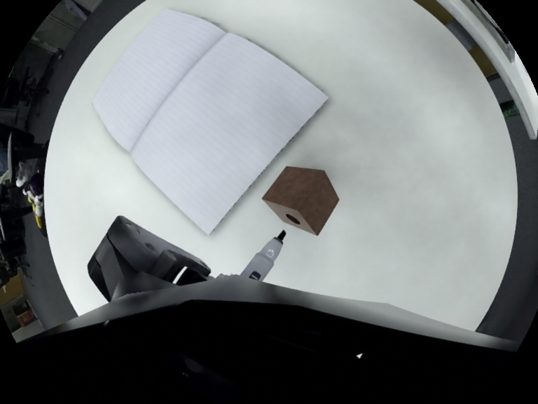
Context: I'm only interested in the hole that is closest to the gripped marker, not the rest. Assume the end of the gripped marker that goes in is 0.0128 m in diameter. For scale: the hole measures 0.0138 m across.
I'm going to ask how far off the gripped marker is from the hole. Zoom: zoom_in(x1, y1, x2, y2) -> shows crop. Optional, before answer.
zoom_in(220, 180, 320, 280)
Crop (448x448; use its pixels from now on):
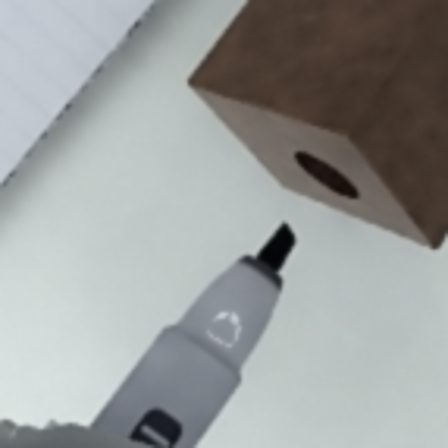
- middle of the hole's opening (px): (326,175)
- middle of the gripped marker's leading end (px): (291,229)
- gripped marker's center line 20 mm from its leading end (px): (226,321)
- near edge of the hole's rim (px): (332,167)
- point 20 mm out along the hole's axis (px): (262,268)
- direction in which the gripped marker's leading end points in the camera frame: [0.58, -0.74, 0.34]
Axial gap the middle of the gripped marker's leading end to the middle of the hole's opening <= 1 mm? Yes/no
no
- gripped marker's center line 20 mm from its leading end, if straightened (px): (226,322)
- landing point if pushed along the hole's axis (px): (325,180)
